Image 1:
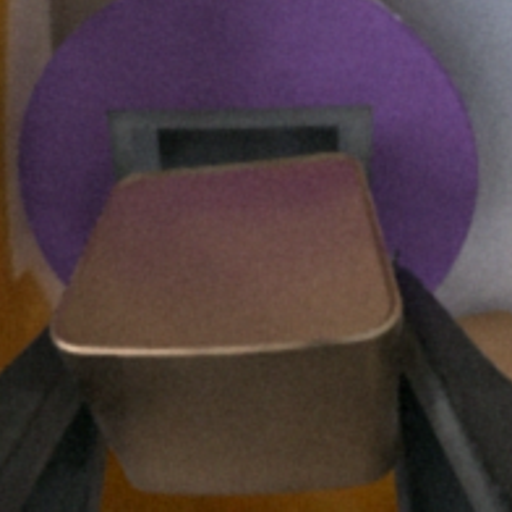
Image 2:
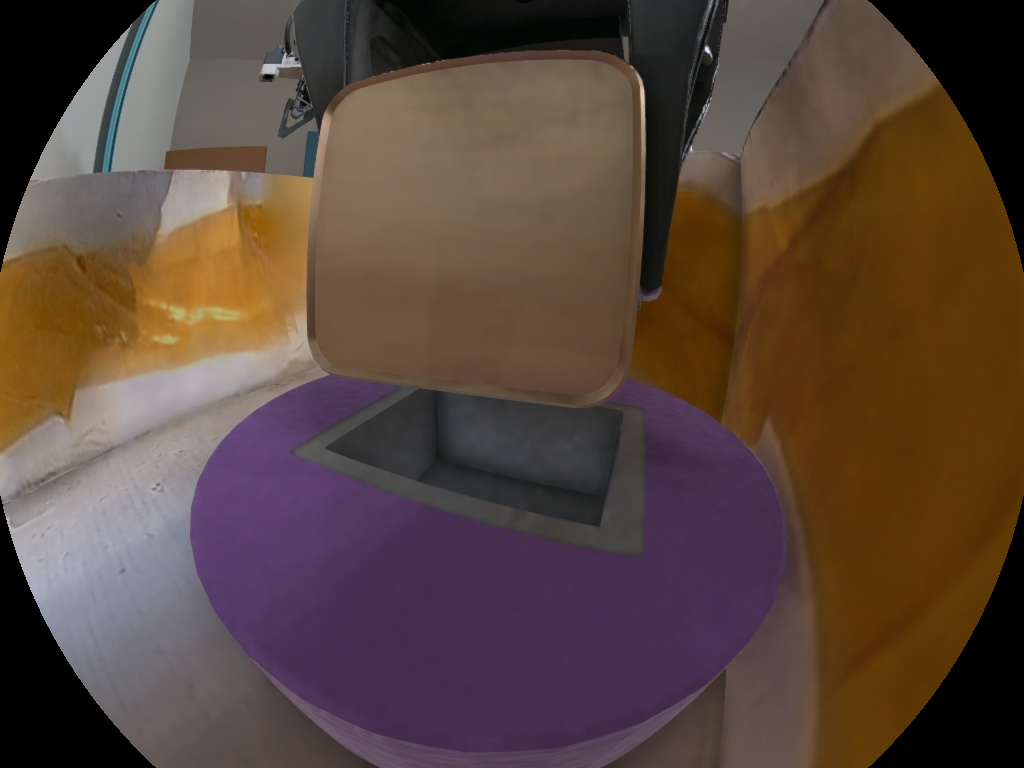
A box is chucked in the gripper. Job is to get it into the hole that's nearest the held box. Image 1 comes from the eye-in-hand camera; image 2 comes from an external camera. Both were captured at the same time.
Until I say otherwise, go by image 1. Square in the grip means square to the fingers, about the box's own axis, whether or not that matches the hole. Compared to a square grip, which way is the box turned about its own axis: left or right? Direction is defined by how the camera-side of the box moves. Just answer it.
Left
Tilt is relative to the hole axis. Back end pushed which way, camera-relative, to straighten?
Toward the camera.
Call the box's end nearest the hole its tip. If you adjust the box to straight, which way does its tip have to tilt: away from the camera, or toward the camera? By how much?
Away from the camera, 4 degrees
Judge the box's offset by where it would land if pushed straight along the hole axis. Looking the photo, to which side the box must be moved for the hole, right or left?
Left
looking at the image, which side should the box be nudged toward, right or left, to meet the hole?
left
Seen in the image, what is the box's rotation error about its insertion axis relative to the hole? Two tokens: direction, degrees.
anticlockwise 6
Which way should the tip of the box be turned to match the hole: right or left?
Right
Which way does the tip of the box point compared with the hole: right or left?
Left
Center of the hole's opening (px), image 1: (242, 212)
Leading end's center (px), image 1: (249, 244)
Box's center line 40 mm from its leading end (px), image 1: (240, 403)
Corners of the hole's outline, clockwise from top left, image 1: (128, 128), (351, 124), (345, 280), (149, 280)
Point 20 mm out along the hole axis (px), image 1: (235, 264)
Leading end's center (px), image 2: (484, 364)
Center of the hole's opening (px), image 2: (492, 429)
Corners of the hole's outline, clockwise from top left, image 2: (321, 447), (436, 378), (623, 410), (610, 528)
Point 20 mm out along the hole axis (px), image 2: (497, 322)
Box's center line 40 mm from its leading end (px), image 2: (497, 144)
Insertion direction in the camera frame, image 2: [-0.06, 0.94, 0.33]
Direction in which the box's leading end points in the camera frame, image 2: [-0.06, 0.96, 0.26]
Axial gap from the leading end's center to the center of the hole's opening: 12.2 mm
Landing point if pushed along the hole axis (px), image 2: (482, 425)
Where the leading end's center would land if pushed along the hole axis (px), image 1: (252, 213)
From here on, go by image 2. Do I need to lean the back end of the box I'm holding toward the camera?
Yes.
